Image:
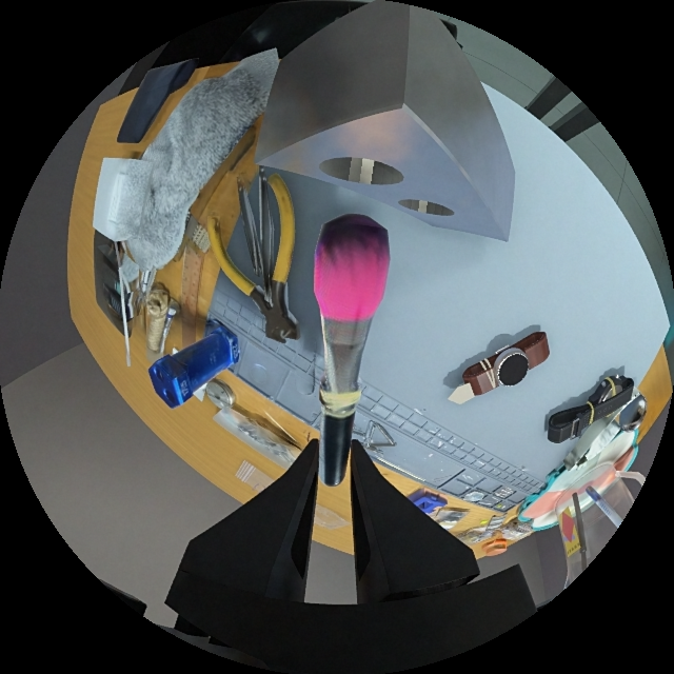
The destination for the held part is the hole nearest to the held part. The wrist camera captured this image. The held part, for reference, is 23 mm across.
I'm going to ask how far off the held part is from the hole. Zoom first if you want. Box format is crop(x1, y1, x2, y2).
crop(130, 70, 530, 470)
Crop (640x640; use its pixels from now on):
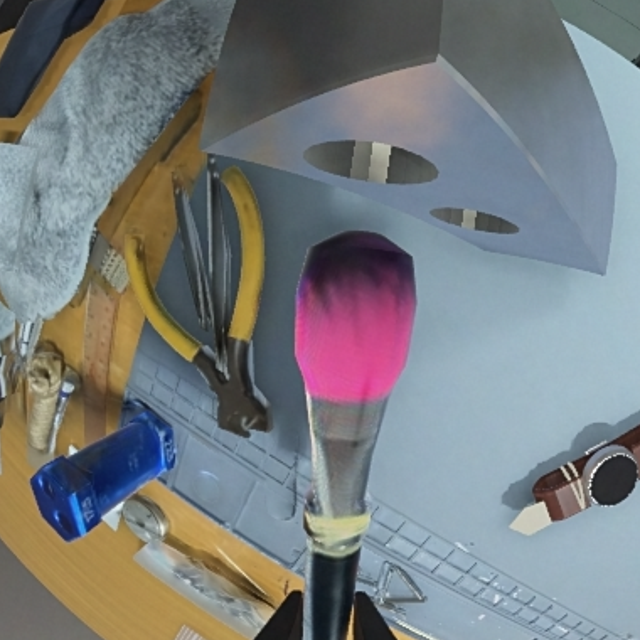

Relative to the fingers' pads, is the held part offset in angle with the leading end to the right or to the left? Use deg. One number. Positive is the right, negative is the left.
3

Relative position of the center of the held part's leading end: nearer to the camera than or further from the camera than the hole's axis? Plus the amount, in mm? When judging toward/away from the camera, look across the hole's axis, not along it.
Further, 4.6 mm

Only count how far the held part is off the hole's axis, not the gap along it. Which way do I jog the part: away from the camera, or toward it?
toward

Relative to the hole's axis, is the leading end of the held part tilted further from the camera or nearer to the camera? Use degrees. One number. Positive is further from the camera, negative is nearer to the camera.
1

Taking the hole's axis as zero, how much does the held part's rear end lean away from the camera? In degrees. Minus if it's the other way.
-1

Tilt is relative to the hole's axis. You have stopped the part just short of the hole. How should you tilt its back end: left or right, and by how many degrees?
Left, 4°

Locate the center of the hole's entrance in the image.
(371, 165)

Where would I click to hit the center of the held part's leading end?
(361, 233)

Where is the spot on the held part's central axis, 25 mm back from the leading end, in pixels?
(351, 360)

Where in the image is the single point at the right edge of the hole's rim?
(438, 177)

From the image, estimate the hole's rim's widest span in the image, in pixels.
136 px

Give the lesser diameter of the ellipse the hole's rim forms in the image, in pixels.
39 px

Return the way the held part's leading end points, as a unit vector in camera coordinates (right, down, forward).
[0.07, -0.92, -0.37]

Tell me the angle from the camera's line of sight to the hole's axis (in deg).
72 degrees

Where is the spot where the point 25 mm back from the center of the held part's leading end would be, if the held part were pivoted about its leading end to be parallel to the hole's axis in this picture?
(343, 359)
